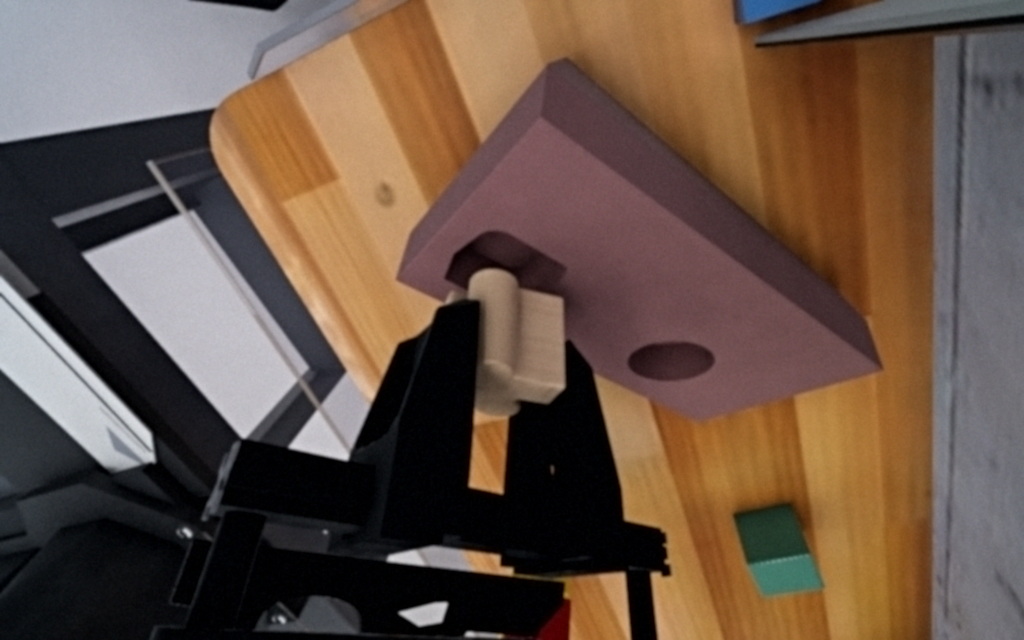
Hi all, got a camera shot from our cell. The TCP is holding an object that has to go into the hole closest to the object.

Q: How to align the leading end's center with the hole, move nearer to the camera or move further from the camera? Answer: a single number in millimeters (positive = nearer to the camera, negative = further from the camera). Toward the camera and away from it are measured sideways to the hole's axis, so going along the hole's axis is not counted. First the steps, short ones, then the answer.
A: Leading end at (499, 305), hole at (503, 273)
Gap along the axis ≈ 9.7 mm
Pushed straight in, it lands at (504, 277)
Its miss has a component of 3.5 px further from the camera
Scale that way ≈ 2.2 px/mm
Offset = 3.5 / 2.2 = 1.6 mm
Answer: 1.6
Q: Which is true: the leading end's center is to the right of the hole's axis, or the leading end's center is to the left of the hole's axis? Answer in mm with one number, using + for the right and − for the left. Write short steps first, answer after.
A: Leading end at (499, 305), hole at (503, 273)
Gap along the axis ≈ 9.7 mm
Pushed straight in, it lands at (504, 277)
Its miss has a component of 1.3 px to the right
Scale that way ≈ 3.56 px/mm
Offset = 1.3 / 3.56 = 0.4 mm
Answer: 0.4
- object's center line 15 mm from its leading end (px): (496, 353)
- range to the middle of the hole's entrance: 13.5 cm
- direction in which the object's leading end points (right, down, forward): [0.04, -0.84, 0.54]
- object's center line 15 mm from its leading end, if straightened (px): (492, 353)
